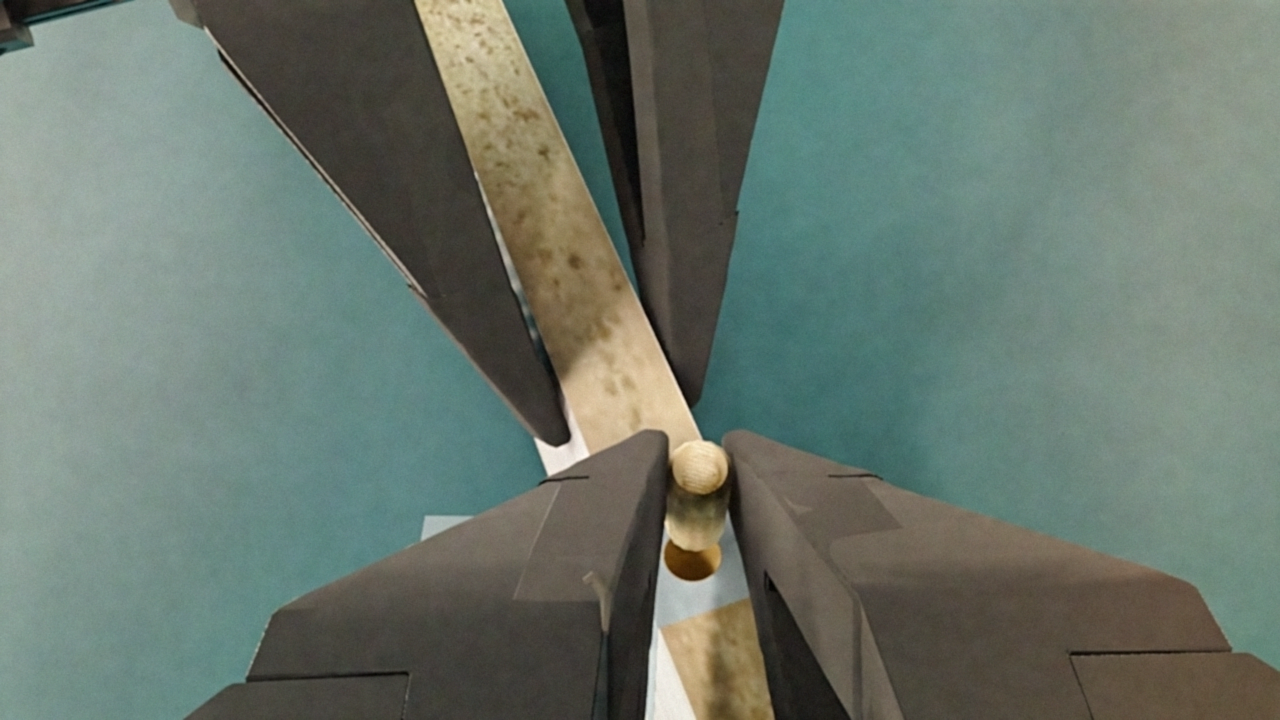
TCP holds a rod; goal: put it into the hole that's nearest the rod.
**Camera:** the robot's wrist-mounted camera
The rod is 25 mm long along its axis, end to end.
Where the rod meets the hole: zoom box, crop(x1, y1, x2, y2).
crop(580, 370, 900, 690)
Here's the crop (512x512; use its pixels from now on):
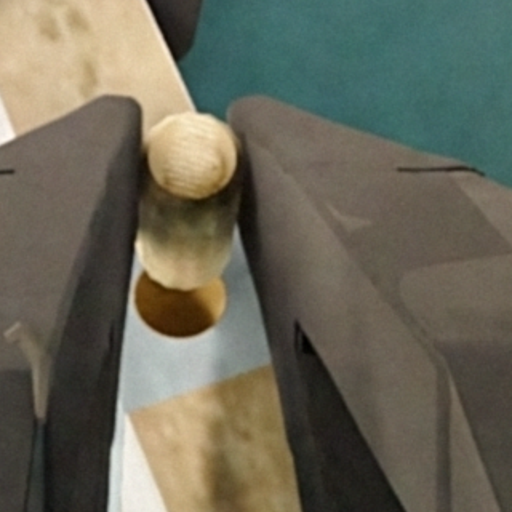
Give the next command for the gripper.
Swing the rod's upper end 12 deg farther from the camera, pivoting on its lower end. Move the rod 1.9 mm closer to the camera. Then push it straight in.
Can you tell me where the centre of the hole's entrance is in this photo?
(179,296)
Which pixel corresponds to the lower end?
(183,248)
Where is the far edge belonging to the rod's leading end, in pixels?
(186,203)
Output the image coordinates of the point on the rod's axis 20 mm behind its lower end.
(190,176)
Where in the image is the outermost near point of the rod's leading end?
(181,294)
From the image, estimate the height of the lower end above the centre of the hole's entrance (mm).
5.3 mm
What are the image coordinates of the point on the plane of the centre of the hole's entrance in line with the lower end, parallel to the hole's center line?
(182,276)
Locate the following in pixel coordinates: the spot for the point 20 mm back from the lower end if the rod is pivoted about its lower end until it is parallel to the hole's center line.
(190,126)
